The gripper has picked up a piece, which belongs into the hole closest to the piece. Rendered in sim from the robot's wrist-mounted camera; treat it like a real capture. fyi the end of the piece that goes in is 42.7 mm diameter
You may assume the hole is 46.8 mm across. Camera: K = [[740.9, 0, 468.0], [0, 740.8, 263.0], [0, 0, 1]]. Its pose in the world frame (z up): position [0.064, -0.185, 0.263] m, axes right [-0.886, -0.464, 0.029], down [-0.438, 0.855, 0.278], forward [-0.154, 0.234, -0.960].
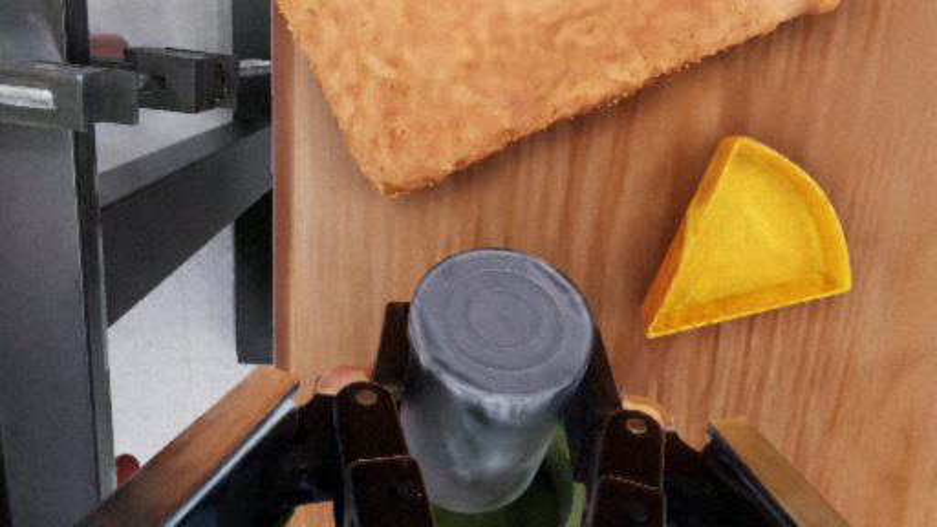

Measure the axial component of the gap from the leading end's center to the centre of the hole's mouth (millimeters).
4.4
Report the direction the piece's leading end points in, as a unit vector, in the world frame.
[-0.28, 0.79, -0.55]
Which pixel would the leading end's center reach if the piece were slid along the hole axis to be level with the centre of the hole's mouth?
(466, 448)
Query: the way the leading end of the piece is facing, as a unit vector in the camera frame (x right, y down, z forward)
[-0.13, 0.64, 0.75]
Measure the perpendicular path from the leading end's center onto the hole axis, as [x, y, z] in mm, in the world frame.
[-9.9, 1.6, 7.0]
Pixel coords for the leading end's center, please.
(468, 441)
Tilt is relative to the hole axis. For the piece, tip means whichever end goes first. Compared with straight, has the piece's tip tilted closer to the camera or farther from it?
Closer to the camera.
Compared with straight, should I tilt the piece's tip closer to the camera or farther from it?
Farther from the camera.
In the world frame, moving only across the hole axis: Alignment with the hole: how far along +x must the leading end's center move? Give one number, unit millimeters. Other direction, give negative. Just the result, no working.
-9.9
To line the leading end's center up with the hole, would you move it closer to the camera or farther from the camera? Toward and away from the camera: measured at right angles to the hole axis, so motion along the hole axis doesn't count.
Closer
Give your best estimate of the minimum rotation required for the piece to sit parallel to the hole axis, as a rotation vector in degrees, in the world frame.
[-2, -1, 0]
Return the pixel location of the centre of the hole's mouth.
(494, 478)
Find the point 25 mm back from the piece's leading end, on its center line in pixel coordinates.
(480, 398)
